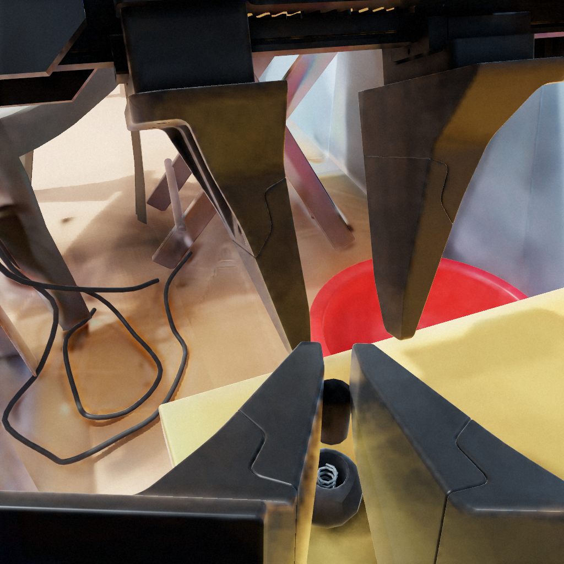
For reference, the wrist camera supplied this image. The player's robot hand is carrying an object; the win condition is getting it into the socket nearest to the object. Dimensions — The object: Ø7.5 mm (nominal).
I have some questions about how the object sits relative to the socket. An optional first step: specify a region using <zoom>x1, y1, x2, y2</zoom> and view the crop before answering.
<zoom>240, 380, 400, 540</zoom>
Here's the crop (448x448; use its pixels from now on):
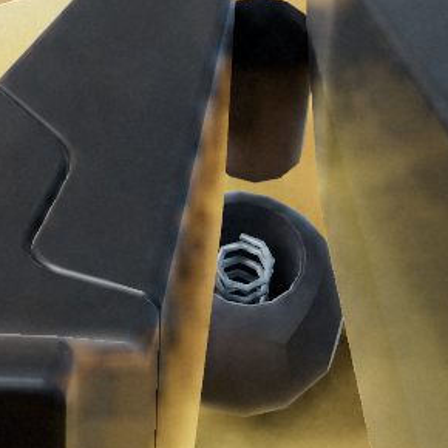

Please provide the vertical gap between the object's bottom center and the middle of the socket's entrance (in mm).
14 mm

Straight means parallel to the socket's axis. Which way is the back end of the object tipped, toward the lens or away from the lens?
Away from the lens

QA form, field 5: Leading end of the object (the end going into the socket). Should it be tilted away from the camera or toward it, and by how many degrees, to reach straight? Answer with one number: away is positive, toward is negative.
4°

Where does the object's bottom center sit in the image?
[253, 145]

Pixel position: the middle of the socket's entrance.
[246, 251]

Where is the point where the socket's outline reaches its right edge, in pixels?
[301, 260]

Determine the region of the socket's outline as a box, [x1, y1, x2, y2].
[190, 203, 300, 303]

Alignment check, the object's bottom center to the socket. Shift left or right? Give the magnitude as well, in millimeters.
0 mm

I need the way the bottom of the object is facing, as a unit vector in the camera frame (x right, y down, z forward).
[-0.01, 0.82, 0.57]

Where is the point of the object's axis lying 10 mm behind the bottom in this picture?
[261, 55]

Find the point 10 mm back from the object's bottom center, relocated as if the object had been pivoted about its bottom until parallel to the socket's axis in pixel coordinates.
[261, 61]

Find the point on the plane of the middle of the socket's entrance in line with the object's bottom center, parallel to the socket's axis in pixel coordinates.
[242, 246]
